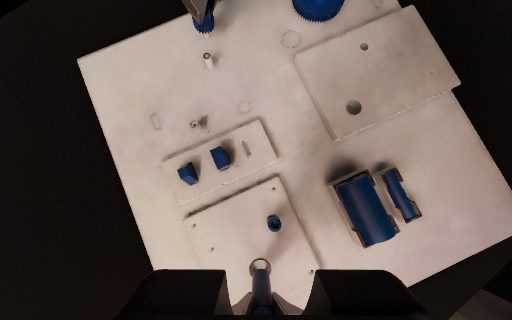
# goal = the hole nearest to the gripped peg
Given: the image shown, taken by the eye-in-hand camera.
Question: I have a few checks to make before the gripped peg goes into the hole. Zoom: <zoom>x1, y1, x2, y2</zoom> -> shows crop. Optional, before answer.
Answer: <zoom>220, 220, 320, 320</zoom>
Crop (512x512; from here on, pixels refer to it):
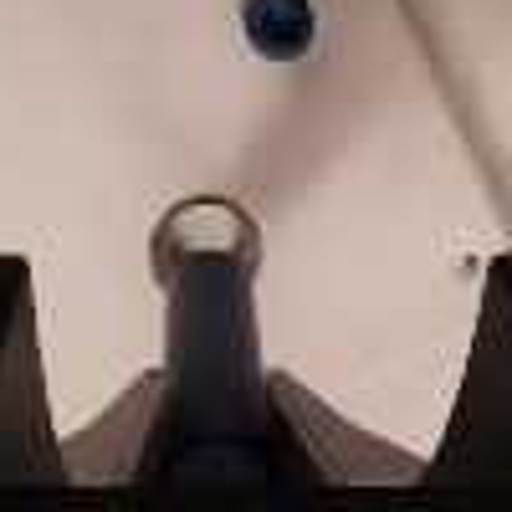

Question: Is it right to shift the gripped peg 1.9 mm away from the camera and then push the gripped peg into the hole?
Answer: Yes. It's already straight, so go ahead.
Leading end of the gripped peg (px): (209, 294)
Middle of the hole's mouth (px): (207, 254)
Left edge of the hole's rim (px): (159, 256)
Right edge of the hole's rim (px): (254, 251)
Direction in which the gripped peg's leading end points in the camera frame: [0.01, 0.11, 0.99]
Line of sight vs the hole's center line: 24 deg
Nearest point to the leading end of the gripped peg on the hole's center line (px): (209, 305)
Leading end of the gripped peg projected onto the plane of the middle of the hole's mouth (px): (207, 244)
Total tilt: 1 deg
